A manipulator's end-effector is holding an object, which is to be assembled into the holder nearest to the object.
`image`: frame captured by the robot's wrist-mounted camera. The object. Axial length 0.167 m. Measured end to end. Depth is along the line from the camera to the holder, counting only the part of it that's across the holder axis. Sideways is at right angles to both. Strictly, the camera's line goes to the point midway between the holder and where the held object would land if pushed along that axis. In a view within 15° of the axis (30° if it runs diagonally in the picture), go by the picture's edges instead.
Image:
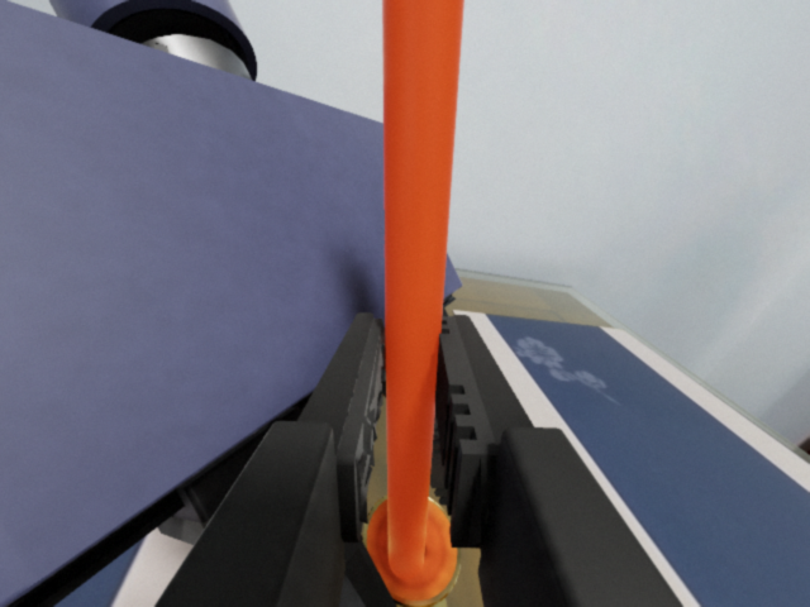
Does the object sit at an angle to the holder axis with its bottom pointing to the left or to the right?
right

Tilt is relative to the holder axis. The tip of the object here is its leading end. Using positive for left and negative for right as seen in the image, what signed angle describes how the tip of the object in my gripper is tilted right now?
-11°

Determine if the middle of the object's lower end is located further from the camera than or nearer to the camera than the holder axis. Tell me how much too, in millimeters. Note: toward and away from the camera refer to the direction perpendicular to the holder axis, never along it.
nearer, 6.7 mm

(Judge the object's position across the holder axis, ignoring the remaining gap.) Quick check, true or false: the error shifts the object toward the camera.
True

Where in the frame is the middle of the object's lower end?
[406, 559]

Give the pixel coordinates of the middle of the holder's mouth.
[412, 539]

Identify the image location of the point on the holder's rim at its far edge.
[429, 501]

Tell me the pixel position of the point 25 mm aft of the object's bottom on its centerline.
[407, 513]

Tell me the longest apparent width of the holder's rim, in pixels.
104 px

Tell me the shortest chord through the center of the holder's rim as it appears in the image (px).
85 px

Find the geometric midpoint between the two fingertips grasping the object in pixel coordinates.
[412, 346]

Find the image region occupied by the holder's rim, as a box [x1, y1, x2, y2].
[369, 494, 455, 597]

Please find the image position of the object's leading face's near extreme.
[398, 578]

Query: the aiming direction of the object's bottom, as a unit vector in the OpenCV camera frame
[-0.01, 0.90, 0.44]

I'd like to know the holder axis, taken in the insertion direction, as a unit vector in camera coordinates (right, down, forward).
[-0.21, 0.87, 0.45]

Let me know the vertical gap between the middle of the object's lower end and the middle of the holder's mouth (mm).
1.1 mm

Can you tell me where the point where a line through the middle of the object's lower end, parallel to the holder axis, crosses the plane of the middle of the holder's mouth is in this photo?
[405, 560]

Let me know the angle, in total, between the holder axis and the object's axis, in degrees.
11 deg
